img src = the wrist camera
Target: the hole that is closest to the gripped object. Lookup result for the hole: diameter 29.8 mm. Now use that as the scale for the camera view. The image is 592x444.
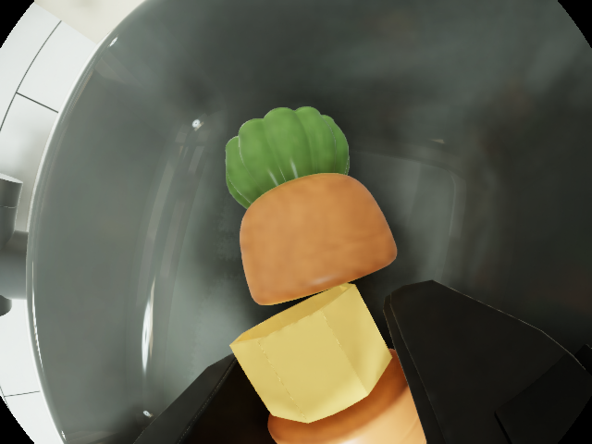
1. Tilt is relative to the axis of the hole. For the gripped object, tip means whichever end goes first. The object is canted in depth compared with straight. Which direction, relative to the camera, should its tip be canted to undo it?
Away from the camera
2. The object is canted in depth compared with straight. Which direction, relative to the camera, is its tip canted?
Toward the camera
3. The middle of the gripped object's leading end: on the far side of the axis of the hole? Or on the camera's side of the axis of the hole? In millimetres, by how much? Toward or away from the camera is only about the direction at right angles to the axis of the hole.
Can't tell exactly from this view: somewhere between 8.0 mm to the camera's side and 3.0 mm to the far side. A closer look or another angle would help.
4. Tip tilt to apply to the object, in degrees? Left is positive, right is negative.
-10°
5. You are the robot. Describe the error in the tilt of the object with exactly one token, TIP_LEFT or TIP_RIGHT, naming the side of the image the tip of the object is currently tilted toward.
TIP_LEFT
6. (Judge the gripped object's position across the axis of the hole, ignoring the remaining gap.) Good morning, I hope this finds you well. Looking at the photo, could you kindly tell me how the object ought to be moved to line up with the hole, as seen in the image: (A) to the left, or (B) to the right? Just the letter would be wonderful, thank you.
B
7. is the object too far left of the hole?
yes
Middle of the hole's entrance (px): [328, 285]
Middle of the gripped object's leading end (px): [291, 312]
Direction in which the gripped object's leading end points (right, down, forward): [-0.46, -0.86, 0.22]
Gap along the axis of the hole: 3.3 mm
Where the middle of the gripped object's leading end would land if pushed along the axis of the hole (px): [287, 299]
